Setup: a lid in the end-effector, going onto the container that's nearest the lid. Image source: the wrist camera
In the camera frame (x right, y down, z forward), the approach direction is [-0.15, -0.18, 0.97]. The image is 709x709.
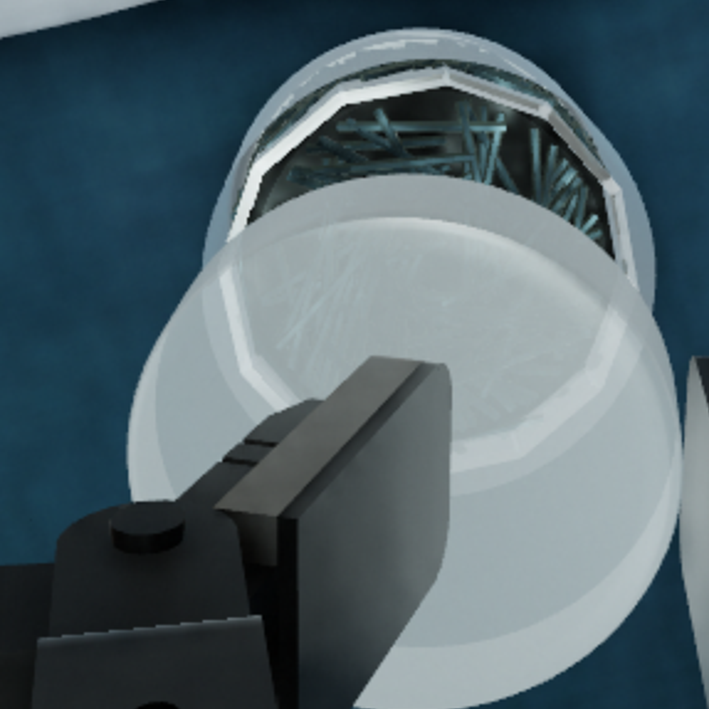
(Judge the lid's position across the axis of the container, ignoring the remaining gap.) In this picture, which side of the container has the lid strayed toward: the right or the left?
It has strayed toward the left.
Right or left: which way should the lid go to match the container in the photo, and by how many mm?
Right, 3.6 mm
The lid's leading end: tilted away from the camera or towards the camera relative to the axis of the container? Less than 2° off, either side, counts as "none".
Towards
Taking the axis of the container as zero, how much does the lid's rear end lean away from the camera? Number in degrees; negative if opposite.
+6.2
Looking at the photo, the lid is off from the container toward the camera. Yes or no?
No
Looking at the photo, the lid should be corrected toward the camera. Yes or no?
Yes
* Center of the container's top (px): [432, 281]
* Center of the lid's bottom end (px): [417, 421]
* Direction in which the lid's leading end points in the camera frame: [-0.02, -0.30, 0.96]
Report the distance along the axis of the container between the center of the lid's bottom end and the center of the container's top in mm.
Hard to tell when looking along the axis: about 10 to 30 mm. A side view would settle it.
